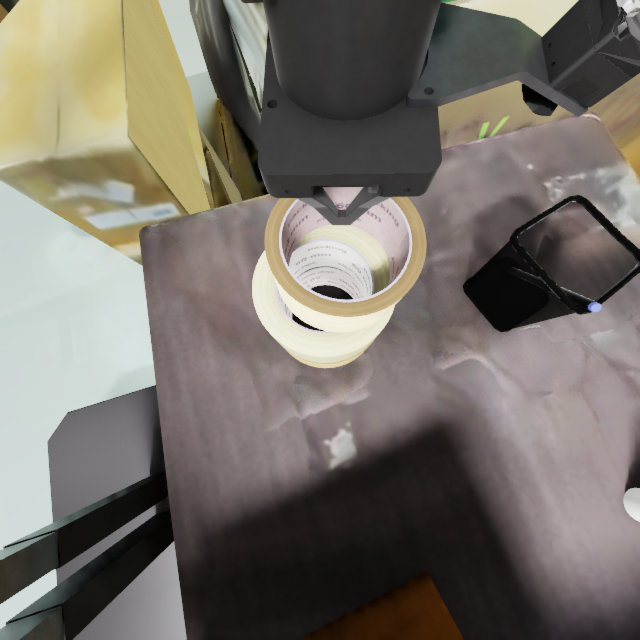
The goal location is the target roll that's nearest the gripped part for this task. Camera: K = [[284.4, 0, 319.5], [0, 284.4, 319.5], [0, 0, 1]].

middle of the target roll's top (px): [324, 284]
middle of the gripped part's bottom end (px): [339, 269]
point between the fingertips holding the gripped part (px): [341, 212]
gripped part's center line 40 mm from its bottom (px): [344, 243]
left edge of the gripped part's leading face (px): [275, 267]
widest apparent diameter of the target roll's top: 146 px
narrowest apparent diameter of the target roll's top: 136 px
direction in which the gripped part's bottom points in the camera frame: [-0.01, 0.23, 0.97]
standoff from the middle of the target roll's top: 8 mm
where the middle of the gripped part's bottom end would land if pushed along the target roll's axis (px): [339, 273]
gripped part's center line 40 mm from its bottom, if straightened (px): [341, 242]

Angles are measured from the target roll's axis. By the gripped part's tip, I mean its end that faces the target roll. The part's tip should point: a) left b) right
b

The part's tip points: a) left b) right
a

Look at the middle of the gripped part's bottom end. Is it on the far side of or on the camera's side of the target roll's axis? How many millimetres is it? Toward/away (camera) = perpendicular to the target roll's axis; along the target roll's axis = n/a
far side, 9 mm

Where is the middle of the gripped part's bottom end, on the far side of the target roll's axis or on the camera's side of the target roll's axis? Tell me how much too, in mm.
far side, 9 mm
